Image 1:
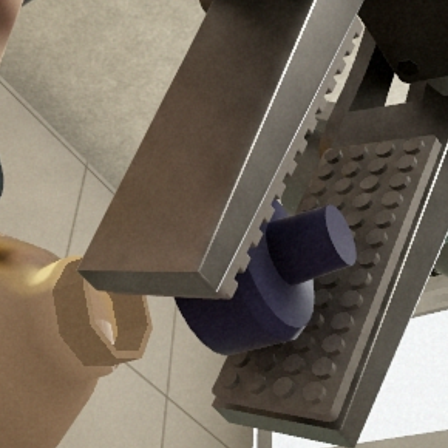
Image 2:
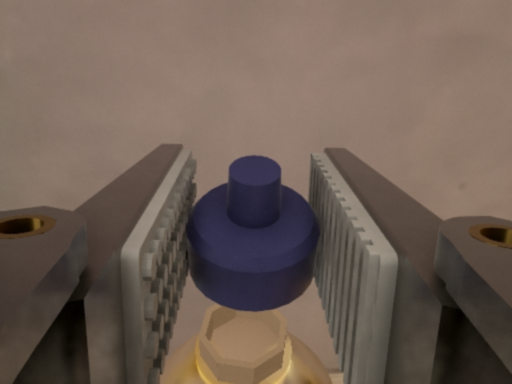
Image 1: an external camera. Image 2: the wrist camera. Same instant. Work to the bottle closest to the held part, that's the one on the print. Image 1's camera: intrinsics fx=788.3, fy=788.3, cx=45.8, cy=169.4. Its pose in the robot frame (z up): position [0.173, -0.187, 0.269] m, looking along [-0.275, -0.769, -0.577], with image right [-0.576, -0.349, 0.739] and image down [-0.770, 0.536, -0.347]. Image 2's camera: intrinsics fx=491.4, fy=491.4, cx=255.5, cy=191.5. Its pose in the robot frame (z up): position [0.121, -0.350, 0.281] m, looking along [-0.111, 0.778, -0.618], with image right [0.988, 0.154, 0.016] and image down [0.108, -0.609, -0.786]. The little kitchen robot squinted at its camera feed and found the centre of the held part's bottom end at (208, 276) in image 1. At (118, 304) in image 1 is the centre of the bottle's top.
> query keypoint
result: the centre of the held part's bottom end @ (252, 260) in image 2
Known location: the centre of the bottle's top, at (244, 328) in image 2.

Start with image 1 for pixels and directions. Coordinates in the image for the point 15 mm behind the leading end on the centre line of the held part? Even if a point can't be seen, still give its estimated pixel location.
(295, 248)
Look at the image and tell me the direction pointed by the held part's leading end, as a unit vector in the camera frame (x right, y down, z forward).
[-0.73, 0.35, 0.59]
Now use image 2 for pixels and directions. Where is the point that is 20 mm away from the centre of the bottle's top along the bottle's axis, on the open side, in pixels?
(244, 265)
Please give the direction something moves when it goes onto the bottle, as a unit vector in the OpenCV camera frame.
[-0.02, 0.79, 0.62]
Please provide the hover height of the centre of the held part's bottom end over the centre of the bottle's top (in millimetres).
19.5 mm
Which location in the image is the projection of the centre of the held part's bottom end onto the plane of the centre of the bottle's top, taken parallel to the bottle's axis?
(251, 322)
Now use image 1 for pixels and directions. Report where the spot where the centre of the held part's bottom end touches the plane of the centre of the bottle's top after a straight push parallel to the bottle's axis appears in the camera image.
(111, 306)
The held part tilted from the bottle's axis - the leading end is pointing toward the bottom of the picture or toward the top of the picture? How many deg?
0 deg
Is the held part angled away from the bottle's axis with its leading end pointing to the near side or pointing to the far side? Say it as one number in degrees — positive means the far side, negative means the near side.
1
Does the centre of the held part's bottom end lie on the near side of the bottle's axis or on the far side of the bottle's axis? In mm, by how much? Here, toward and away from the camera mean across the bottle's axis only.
near side, 2.3 mm
